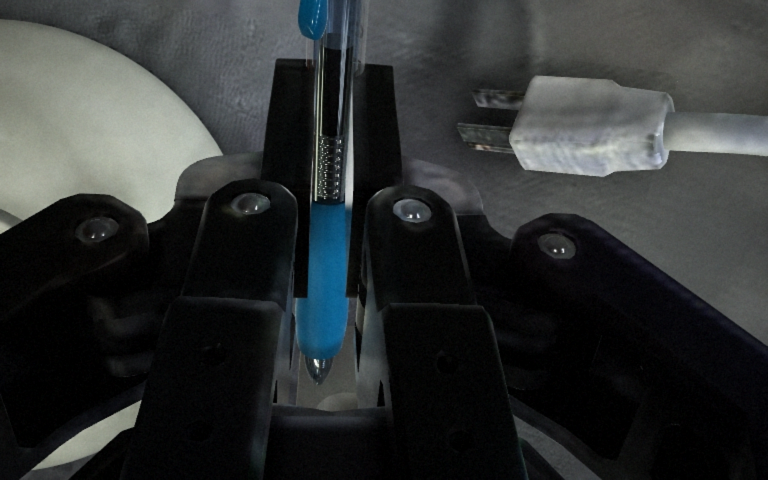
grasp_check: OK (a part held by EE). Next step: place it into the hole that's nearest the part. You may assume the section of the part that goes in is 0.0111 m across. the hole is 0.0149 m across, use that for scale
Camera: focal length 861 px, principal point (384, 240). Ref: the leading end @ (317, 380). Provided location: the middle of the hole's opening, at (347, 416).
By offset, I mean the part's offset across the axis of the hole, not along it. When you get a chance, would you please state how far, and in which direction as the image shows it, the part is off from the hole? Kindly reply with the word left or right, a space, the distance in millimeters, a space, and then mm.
left 7 mm
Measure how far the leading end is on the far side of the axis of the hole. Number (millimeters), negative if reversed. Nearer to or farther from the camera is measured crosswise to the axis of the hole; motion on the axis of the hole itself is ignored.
5
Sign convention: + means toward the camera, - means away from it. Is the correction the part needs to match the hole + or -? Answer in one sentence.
The correction is +.
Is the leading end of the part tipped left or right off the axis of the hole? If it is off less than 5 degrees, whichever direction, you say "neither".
neither
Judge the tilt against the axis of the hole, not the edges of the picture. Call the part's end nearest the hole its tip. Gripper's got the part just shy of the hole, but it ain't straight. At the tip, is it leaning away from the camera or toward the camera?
Away
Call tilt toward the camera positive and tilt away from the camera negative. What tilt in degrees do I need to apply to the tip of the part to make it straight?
+5°
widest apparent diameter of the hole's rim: 66 px
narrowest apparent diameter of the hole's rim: 49 px
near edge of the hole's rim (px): (347, 441)
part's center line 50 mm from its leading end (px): (326, 206)
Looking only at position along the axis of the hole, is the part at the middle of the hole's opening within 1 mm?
no
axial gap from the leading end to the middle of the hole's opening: 6 mm
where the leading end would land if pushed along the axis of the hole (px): (317, 398)
